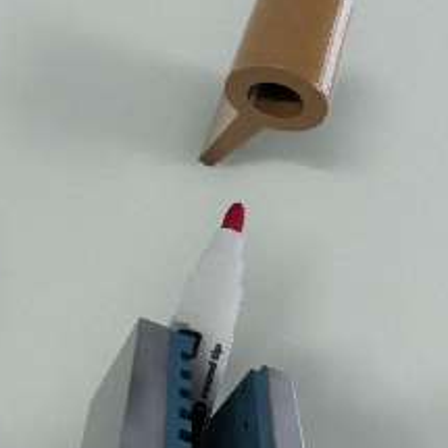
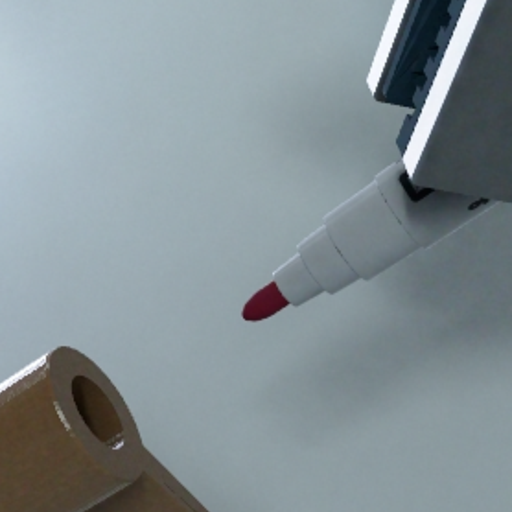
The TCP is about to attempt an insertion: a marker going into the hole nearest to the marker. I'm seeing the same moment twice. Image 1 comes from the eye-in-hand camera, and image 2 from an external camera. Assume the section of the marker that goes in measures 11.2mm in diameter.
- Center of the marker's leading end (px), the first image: (239, 203)
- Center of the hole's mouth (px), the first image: (275, 100)
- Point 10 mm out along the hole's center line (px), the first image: (264, 136)
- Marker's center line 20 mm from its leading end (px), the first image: (212, 293)
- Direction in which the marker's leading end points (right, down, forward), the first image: [0.28, -0.93, 0.23]
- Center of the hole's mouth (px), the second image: (98, 411)
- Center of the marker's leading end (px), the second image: (243, 317)
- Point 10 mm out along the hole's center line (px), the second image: (149, 379)
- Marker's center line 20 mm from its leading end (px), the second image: (359, 240)
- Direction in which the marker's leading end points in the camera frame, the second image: [-0.76, 0.54, 0.35]
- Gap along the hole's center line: 28 mm
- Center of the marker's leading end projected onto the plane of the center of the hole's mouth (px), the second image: (93, 412)
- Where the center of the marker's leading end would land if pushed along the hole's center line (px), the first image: (273, 95)
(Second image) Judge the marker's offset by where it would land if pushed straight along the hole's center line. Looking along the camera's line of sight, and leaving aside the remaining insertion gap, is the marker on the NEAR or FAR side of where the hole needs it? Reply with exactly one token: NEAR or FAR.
NEAR
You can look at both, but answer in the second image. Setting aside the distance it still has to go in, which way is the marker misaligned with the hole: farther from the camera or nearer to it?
Nearer
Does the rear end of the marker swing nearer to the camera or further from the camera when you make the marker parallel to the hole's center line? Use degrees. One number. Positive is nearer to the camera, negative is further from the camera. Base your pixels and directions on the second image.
-0.8
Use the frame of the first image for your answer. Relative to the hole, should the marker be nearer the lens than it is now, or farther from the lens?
Farther
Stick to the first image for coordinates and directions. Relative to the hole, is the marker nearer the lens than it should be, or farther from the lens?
Nearer
